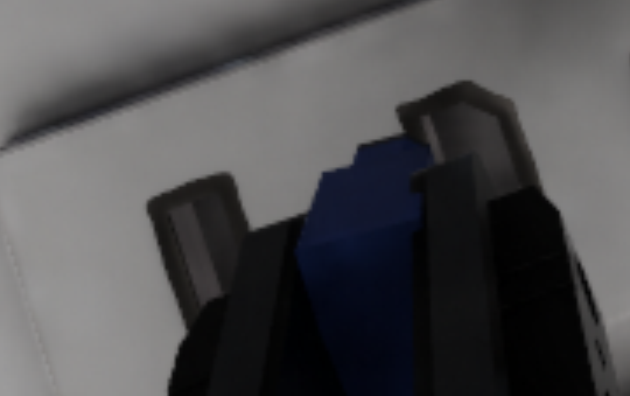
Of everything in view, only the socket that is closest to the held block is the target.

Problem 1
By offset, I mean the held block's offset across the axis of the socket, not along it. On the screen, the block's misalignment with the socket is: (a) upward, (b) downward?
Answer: (a) upward

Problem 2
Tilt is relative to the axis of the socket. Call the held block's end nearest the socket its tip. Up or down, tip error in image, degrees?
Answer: Up 12°

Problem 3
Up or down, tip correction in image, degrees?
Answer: Down 12°

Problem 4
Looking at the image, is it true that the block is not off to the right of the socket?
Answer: Yes

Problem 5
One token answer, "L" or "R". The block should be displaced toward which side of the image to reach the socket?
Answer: R

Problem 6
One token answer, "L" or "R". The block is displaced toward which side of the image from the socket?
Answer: L
